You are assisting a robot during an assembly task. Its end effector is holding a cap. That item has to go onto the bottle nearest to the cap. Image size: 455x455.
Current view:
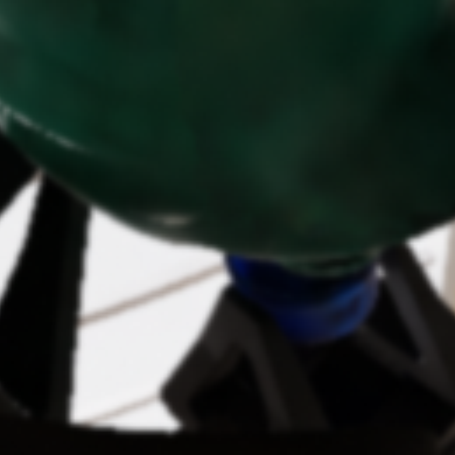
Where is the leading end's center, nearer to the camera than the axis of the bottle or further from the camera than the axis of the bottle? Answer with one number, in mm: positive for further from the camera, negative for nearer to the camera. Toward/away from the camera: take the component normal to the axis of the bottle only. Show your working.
Leading end at x=300, y=238, bottle at x=324, y=225
Gap along the axis ≈ 10.0 mm
Pushed straight on, it lands at x=296, y=208
Its miss has a component of 18.5 px further from the camera
Scale that way ≈ 3.58 px/mm
Offset = 18.5 / 3.58 = 5.2 mm
Answer: 5.2
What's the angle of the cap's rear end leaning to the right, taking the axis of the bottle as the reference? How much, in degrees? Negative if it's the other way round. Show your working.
Leading end at x=300, y=238
20 mm back along its center line: x=309, y=290
If it were straight, that would be at x=306, y=290
The difference has a component of 3.5 px to the right
At about 4.27 px/mm, that's 3.5 / 4.27 = 0.8 mm
Its rear end leans asin(0.8 / 20) = 2° that way, so its leading end points to the left
Answer: 2
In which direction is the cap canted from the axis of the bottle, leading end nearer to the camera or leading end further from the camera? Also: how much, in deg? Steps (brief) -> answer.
Leading end at x=300, y=238
20 mm back along its center line: x=309, y=290
If it were straight, that would be at x=306, y=290
The difference has a component of 0.6 px nearer to the camera
At about 3.3 px/mm, that's 0.6 / 3.3 = 0.2 mm
Its rear end leans asin(0.2 / 20) = 1° that way, so its leading end points further from the camera
Answer: further, 1 deg
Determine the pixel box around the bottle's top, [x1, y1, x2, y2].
[256, 178, 393, 278]
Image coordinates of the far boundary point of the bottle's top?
x=319, y=178
